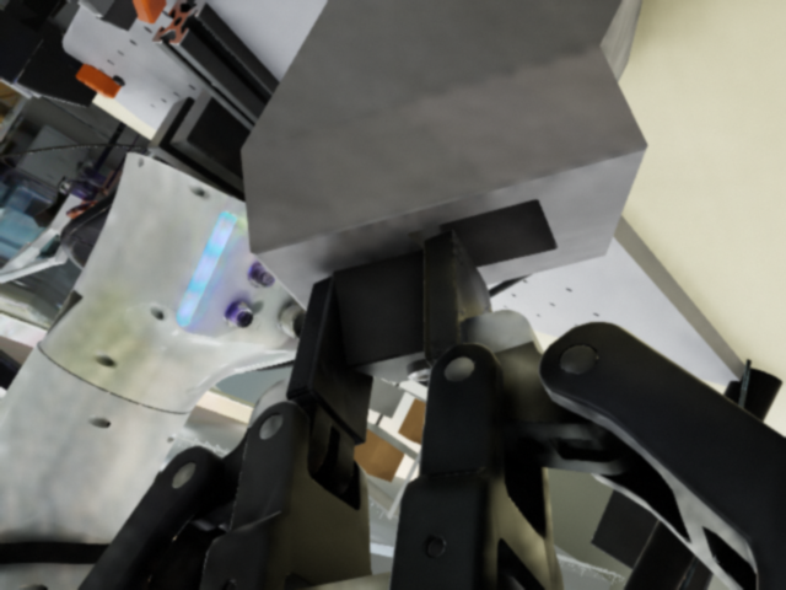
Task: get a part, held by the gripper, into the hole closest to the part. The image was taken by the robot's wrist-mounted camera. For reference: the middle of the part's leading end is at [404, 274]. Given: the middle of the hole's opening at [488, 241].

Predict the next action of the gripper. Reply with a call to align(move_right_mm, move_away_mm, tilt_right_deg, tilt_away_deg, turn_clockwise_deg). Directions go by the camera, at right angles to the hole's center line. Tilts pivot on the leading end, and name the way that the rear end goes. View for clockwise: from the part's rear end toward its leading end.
align(23.0, -0.9, 1, 0, 0)

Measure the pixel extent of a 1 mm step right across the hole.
4.0

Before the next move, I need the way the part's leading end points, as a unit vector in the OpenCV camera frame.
[-0.18, -0.90, 0.40]

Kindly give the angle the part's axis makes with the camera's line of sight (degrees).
64

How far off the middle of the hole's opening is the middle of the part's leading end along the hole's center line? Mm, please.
2.5 mm

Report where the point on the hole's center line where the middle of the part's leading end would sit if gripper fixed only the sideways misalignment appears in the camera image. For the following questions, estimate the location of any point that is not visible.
[491, 250]

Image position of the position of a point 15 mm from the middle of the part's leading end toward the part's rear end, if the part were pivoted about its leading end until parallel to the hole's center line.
[416, 327]

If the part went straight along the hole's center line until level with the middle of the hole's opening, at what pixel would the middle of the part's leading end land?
[402, 266]

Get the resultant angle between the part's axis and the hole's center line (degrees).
1
